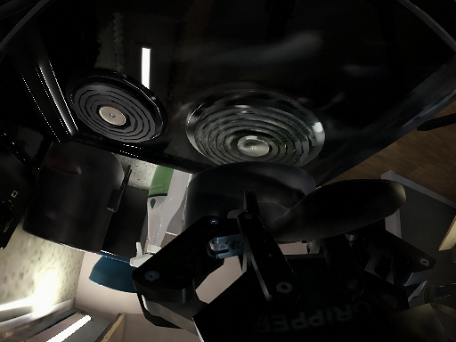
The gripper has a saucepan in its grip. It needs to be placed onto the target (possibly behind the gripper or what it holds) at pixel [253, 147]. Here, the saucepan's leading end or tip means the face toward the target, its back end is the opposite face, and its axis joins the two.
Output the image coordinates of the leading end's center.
(251, 183)

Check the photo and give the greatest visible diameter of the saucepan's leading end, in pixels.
115 px

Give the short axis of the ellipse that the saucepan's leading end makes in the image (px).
38 px

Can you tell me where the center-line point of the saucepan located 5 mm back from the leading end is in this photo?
(251, 186)

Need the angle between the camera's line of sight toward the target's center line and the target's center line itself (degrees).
58°

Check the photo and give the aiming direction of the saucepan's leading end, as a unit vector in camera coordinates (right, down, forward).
[0.01, -0.93, 0.37]

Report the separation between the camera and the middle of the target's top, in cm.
35.6 cm

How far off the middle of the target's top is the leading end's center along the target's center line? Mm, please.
52.2 mm

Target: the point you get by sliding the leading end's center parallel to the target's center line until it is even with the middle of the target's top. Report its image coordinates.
(255, 153)

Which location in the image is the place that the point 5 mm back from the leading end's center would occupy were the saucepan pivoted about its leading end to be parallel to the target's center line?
(251, 186)

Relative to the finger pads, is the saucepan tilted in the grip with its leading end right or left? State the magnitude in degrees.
Hard to tell from this view: somewhere between 20° left and 21° right. I'd look again from closer, or from another side.

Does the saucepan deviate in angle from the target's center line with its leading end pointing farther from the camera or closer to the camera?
closer

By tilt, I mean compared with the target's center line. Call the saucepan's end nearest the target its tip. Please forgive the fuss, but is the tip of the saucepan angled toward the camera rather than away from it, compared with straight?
Yes

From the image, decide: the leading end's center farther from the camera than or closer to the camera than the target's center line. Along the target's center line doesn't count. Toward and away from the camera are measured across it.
farther

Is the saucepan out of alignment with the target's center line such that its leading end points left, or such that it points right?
left

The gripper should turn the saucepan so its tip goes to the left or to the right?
So the tip goes to the right.
